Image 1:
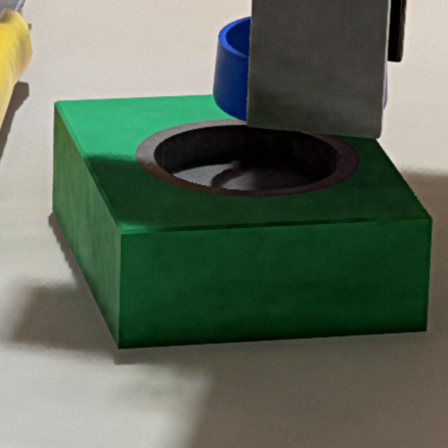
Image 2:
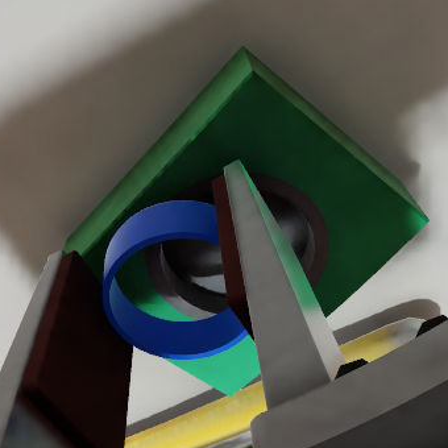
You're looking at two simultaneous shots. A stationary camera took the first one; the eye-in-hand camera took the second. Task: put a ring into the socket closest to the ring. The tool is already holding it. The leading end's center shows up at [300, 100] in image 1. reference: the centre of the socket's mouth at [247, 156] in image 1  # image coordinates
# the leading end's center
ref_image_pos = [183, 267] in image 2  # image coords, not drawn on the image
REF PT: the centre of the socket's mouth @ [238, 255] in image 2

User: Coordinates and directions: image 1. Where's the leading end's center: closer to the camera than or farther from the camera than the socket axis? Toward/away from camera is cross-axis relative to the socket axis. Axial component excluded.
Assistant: farther
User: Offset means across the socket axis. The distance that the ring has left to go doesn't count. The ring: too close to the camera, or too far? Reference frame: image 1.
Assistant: Too far
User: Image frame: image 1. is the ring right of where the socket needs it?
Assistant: yes
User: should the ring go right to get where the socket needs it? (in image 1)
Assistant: no
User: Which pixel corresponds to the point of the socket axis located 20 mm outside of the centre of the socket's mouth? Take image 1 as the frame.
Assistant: [251, 55]
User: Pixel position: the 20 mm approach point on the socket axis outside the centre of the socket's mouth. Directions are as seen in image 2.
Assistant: [246, 308]
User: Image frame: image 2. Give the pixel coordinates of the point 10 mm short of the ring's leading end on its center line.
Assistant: [183, 294]
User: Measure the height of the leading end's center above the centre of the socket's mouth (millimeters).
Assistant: 8.6 mm
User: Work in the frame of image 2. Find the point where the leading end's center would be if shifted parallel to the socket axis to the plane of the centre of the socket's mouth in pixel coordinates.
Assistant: [183, 246]
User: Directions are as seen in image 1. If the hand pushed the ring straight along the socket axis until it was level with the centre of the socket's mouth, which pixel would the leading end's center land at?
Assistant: [298, 143]
